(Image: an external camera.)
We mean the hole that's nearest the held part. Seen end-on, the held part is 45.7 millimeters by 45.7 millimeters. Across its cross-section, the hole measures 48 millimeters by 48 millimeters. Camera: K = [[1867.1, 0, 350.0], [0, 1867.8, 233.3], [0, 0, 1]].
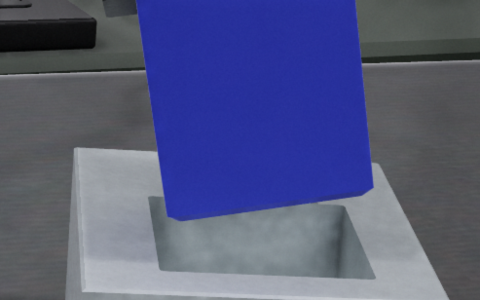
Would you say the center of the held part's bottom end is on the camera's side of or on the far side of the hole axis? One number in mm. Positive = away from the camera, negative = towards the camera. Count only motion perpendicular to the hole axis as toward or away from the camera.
+3
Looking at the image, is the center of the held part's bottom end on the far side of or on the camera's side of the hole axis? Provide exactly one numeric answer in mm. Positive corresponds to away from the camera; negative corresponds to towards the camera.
+3
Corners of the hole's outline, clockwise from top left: (147, 195), (344, 205), (376, 279), (159, 270)
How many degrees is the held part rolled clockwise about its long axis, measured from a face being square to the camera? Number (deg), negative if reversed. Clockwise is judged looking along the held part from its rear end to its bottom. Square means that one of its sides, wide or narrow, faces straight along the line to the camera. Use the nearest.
-3
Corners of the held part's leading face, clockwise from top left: (160, 159), (344, 133), (372, 196), (170, 225)
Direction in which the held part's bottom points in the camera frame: [0.10, 0.92, 0.37]
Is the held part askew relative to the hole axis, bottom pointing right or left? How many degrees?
Right, 12°
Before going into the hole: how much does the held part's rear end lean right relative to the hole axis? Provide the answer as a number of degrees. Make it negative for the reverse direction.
-12
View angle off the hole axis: 70°
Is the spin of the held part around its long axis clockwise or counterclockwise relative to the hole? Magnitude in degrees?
Clockwise, 1°
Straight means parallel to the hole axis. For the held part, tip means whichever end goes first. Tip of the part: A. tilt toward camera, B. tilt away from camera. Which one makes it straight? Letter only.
A
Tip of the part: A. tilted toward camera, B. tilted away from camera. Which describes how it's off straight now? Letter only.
B
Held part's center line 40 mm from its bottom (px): (241, 8)
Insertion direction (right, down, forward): [-0.11, 0.93, 0.34]
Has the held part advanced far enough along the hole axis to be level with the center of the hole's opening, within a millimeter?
No
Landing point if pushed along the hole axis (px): (256, 232)
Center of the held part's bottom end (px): (262, 177)
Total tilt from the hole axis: 12°
